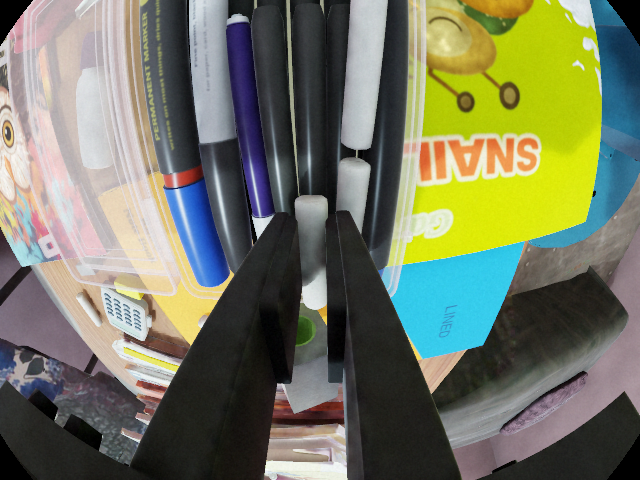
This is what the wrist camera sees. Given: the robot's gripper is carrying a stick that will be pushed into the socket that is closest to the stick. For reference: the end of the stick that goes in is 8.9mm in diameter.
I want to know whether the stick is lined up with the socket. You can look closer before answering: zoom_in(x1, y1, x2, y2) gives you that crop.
zoom_in(220, 200, 400, 380)
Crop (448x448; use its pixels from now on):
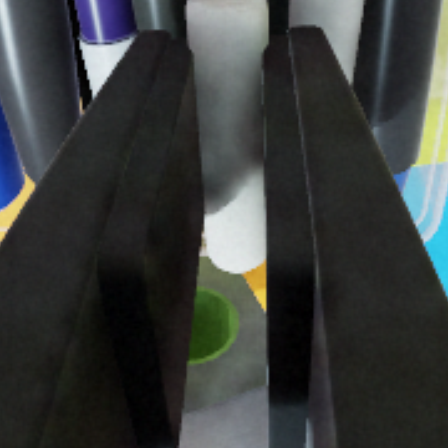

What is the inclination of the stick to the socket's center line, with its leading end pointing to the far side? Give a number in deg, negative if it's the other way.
-7

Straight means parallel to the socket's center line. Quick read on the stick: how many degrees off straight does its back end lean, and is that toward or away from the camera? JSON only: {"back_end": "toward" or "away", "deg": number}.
{"back_end": "away", "deg": 7}

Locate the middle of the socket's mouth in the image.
(189, 323)

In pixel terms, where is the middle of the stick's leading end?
(238, 255)

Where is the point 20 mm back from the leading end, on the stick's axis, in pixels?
(232, 126)

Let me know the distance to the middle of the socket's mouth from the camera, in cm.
10.0 cm

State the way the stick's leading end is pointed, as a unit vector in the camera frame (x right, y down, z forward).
[0.03, 0.90, 0.44]

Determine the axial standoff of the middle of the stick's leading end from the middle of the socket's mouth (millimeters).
15.1

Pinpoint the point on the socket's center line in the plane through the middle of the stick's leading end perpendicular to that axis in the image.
(179, 257)

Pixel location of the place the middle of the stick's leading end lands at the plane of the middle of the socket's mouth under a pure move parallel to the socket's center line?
(241, 322)

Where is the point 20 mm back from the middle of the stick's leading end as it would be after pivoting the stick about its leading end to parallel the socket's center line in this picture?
(233, 138)
